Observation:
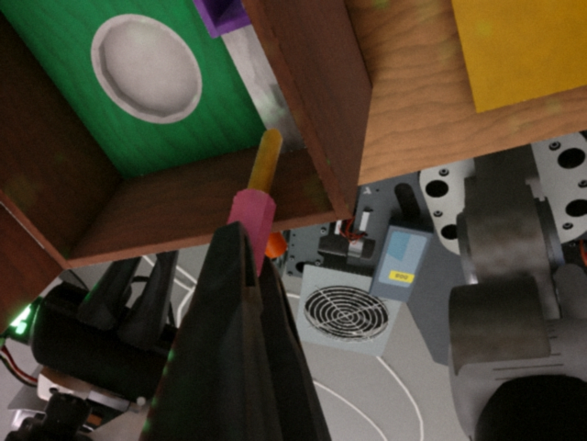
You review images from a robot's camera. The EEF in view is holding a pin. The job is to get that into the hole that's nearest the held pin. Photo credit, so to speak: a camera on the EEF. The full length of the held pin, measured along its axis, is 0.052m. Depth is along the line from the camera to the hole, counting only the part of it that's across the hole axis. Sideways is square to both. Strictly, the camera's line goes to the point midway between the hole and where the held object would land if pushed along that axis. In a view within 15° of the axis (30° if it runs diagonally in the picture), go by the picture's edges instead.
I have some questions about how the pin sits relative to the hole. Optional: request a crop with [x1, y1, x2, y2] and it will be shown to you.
[180, 40, 340, 200]
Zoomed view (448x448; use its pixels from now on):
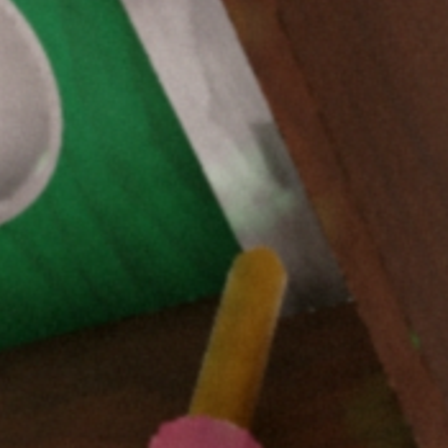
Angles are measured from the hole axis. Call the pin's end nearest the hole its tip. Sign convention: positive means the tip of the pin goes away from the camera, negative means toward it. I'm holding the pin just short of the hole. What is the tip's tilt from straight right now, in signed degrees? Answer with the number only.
-7
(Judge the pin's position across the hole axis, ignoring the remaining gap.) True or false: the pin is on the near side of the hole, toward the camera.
False
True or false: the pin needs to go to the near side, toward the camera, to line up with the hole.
True
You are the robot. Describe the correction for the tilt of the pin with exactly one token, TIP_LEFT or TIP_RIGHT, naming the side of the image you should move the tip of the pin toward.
TIP_RIGHT
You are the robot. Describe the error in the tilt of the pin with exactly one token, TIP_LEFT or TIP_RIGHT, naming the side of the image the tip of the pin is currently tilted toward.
TIP_LEFT
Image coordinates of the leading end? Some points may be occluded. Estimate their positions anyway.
(263, 255)
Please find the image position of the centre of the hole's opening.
(301, 147)
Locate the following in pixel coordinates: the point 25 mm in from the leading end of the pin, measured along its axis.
(218, 422)
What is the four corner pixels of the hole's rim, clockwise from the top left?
(252, 124), (321, 103), (349, 170), (282, 190)
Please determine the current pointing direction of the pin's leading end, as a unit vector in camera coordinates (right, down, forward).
[0.15, -0.77, 0.62]
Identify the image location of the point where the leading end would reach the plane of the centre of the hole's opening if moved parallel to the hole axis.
(278, 219)
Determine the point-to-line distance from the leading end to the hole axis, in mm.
9.6 mm
